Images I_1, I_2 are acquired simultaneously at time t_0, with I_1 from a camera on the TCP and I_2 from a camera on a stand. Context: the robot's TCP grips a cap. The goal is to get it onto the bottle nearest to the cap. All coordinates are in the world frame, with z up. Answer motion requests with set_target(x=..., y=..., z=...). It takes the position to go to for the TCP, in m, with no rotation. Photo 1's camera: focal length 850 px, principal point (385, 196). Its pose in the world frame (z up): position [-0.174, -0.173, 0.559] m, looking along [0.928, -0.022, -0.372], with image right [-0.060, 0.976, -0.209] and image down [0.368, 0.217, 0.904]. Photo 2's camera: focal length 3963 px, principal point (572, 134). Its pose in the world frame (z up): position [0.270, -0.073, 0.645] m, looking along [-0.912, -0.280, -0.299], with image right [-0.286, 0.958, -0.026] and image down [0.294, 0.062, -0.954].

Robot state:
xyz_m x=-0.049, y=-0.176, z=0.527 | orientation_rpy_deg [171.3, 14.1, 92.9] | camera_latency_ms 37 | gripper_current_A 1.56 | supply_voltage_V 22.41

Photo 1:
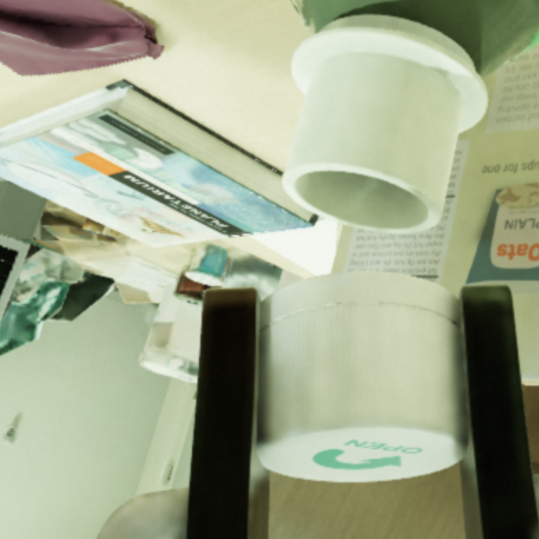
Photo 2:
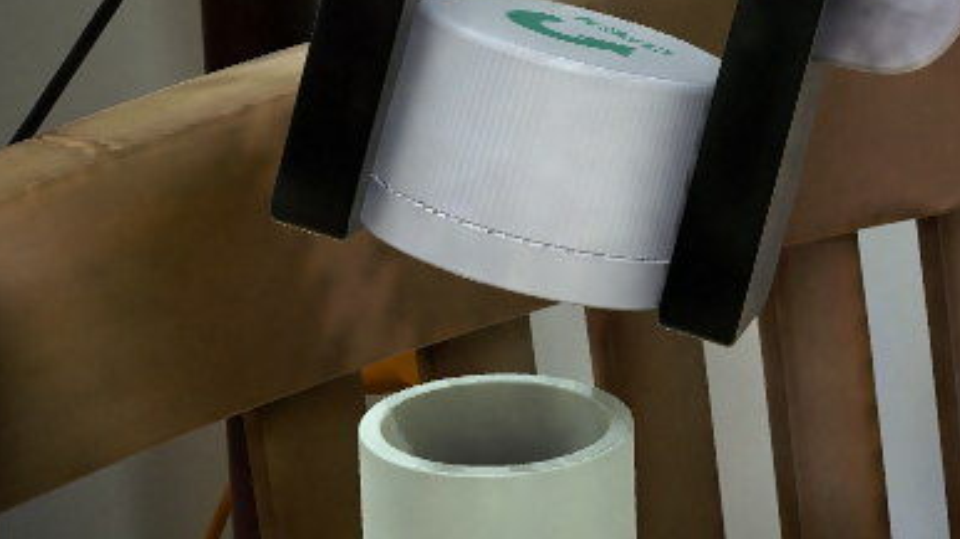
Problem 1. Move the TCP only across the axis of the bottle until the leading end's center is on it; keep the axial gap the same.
set_target(x=-0.051, y=-0.180, z=0.527)

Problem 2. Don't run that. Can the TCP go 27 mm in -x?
set_target(x=-0.076, y=-0.176, z=0.527)
